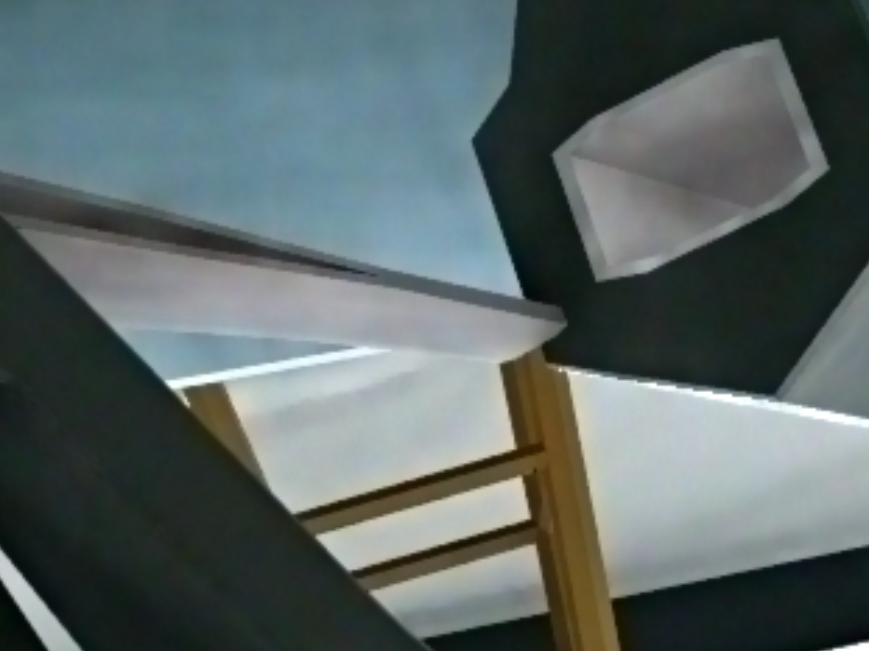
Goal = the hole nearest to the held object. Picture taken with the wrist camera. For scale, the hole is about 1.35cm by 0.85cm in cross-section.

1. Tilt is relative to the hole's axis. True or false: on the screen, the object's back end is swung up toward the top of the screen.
False

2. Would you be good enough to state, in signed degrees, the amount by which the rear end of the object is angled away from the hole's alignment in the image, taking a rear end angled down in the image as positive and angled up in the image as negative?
+2°

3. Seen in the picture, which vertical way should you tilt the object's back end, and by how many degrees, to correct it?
Up, 2°

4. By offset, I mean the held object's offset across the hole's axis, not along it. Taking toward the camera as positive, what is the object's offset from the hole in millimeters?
-7.0 mm

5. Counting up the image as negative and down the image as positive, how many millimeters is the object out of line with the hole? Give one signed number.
+11.9 mm

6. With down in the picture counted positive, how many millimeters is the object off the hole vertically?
11.9 mm

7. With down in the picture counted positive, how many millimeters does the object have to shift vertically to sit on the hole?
-11.9 mm

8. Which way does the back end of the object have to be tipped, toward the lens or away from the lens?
Toward the lens

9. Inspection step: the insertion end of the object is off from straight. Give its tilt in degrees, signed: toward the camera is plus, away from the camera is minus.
5°
